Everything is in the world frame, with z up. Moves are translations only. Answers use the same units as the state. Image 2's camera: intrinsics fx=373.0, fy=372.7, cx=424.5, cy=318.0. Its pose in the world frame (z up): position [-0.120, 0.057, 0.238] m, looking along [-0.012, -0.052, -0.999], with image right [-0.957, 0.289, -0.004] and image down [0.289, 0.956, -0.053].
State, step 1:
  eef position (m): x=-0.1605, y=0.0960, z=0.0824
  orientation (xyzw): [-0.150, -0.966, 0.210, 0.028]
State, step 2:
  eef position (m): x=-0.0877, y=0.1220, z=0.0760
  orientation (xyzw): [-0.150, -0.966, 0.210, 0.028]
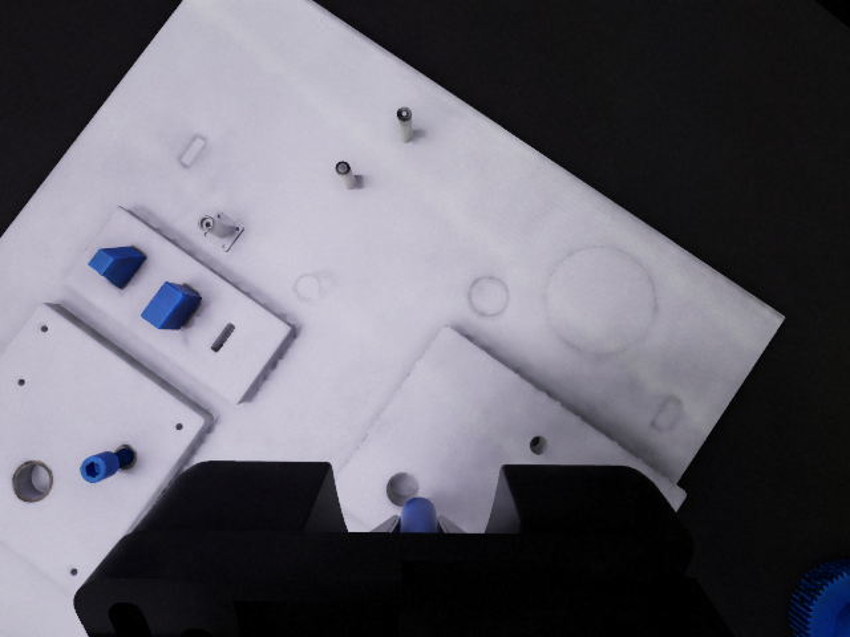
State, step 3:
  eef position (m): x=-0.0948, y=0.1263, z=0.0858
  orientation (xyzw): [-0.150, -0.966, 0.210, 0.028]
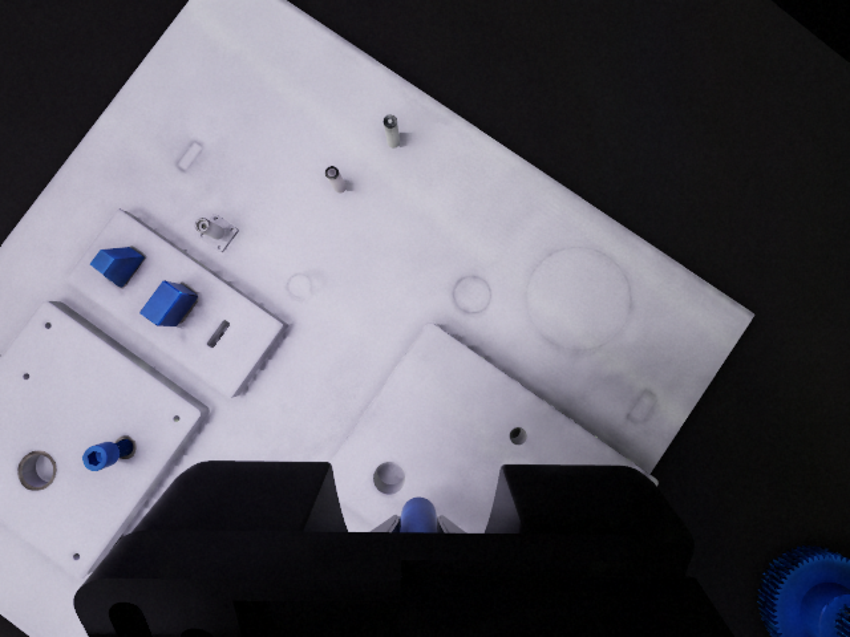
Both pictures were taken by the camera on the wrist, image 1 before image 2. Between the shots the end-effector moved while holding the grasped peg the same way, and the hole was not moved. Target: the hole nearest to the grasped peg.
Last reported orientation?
[-0.150, -0.966, 0.210, 0.028]
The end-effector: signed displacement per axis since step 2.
x=-0.0071, y=0.0043, z=0.0098
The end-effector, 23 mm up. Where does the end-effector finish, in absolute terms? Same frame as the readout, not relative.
x=-0.0948, y=0.1263, z=0.1088
